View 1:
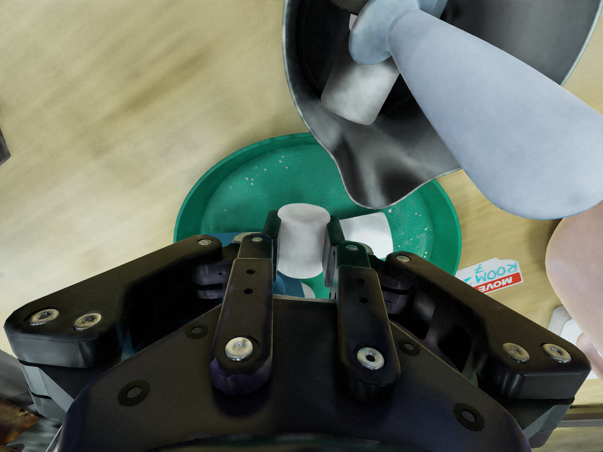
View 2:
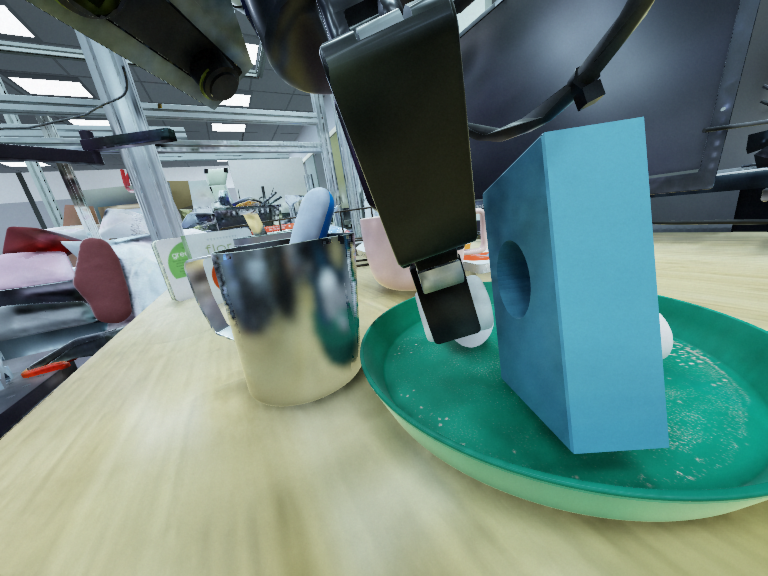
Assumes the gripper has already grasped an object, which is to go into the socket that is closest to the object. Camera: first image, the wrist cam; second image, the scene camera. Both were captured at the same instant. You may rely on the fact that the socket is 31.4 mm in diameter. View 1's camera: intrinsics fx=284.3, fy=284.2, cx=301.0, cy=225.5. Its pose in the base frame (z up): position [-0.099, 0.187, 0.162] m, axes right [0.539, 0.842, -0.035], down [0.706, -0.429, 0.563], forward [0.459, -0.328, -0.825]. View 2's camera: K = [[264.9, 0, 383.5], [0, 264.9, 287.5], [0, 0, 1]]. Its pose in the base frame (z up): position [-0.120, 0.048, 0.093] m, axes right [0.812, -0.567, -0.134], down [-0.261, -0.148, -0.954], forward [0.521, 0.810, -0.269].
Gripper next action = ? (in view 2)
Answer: Swing the object's back end 9° up in the image and 3° towards the camera, pivoting on its leading end. Move the object 7.8 mm up in the image and 25.9 mm towards the camera. Then guide it straight in.
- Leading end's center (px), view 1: (299, 265)
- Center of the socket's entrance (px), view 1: (254, 289)
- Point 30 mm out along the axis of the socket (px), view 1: (254, 243)
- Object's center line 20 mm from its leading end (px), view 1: (302, 233)
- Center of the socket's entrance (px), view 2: (511, 279)
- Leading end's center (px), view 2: (484, 300)
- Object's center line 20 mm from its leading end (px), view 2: (444, 310)
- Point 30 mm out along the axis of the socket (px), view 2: (436, 288)
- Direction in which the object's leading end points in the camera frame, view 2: [0.96, -0.27, -0.12]
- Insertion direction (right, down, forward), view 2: [0.99, -0.12, -0.08]
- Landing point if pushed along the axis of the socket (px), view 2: (493, 299)
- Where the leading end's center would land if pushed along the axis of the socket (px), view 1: (298, 271)

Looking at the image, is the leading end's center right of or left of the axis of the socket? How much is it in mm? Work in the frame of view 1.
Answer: 23.0 mm right

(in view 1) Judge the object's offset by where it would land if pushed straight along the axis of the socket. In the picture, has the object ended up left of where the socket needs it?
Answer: No
